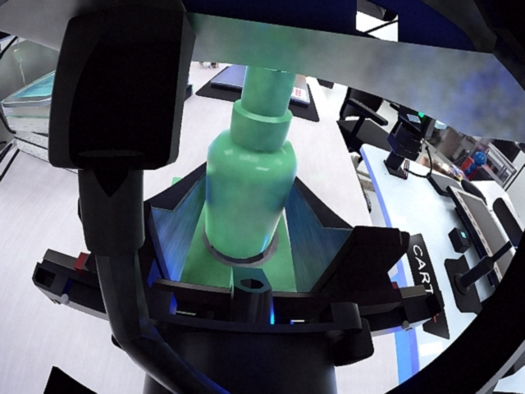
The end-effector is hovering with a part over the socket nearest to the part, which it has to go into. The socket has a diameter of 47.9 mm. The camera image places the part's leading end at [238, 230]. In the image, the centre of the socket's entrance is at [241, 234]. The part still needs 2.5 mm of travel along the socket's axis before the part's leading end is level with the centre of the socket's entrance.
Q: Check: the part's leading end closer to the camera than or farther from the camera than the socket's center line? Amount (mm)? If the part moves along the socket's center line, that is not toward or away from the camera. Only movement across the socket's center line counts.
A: 0.6 mm farther
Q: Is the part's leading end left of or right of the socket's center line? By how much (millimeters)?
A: 2.0 mm left
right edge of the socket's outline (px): [274, 240]
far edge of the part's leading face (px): [243, 207]
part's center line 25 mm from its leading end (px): [243, 207]
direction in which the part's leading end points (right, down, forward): [-0.19, 0.70, 0.69]
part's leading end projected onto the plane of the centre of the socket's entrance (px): [238, 233]
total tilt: 0 deg
